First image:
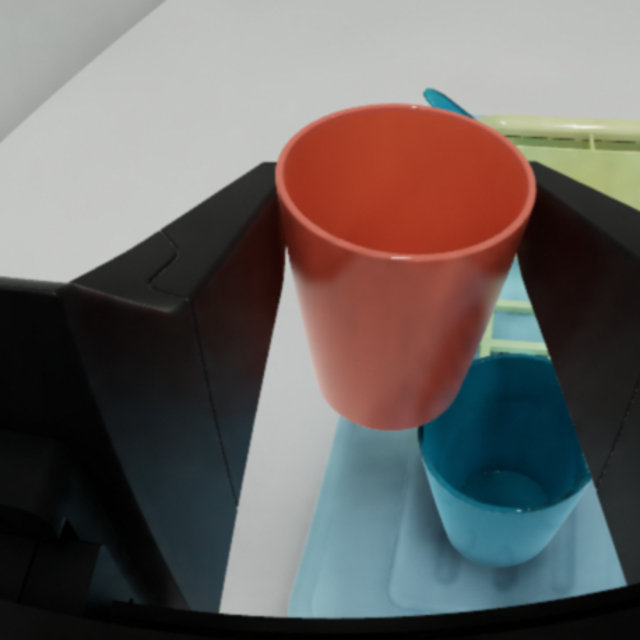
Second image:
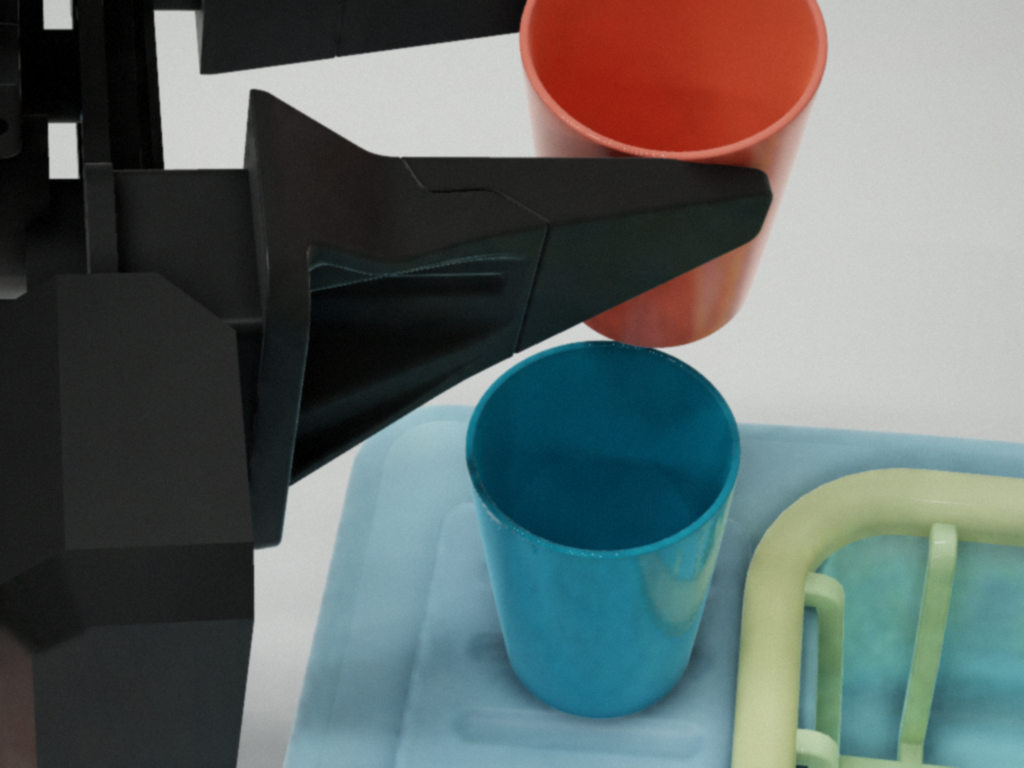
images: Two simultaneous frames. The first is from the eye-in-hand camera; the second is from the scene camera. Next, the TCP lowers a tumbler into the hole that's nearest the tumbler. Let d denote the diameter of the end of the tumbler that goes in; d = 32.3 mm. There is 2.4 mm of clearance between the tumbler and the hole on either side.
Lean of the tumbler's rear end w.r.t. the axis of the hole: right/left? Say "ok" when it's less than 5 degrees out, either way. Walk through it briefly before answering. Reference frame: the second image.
Bottom at [653, 265]
50 mm back along its center line: [672, 50]
If it were straight, that would be at [662, 14]
The difference has a component of 9.9 px right
At about 7.46 px/mm, that's 9.9 / 7.46 = 1.3 mm
Its rear end leans asin(1.3 / 50) = 1° that way, so its bottom points left
Final answer: ok
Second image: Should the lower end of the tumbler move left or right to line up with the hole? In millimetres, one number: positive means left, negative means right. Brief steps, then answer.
Bottom at [653, 265], hole at [603, 444]
Gap along the axis ≈ 10.1 mm
Pushed straight in, it lands at [651, 309]
Its miss has a component of 44.7 px right
Scale that way ≈ 6.6 px/mm
Offset = 44.7 / 6.6 = 6.8 mm
Final answer: 6.8
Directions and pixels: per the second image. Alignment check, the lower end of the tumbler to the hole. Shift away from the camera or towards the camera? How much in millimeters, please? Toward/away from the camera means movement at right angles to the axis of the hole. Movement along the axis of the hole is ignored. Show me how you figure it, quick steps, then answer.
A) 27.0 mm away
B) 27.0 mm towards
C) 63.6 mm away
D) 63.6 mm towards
The second image: bottom at [653, 265], hole at [603, 444]
The first image: bottom at [388, 371], hole at [513, 426]
Let g be the gap along the axis, d the offset away from the second image's camera, and s the offset to the right in the second image
s ≈ 6.8 mm
In the second image it looks 27.3 mm out along the axis: 0.62 g + 0.79 d - 0.01 s = 27.3
In the first image it looks -27.4 mm across the axis (right is positive): -0.99 d - 0.1 s = -27.4
Solving: g = 9.8 mm, d = 27.0 mm
Final answer: B
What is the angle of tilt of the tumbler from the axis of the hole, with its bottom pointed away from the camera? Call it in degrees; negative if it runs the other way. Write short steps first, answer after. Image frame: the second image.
If it were straight, the tumbler would be seen about 43° from end-on
It's seen about 35° from end-on
Its rear end leans 43 - 35 = 8° towards the camera, so its bottom points away from the camera
Final answer: 8
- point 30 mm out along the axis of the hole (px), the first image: [524, 343]
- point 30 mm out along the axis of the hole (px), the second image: [605, 309]
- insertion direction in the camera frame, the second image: [0.02, 0.64, 0.77]
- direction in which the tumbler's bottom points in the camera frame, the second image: [0.00, 0.53, 0.85]
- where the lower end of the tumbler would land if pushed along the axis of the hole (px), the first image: [392, 396]
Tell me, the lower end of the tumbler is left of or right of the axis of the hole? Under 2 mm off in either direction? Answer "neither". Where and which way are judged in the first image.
left
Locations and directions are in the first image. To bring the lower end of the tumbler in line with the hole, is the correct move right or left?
right
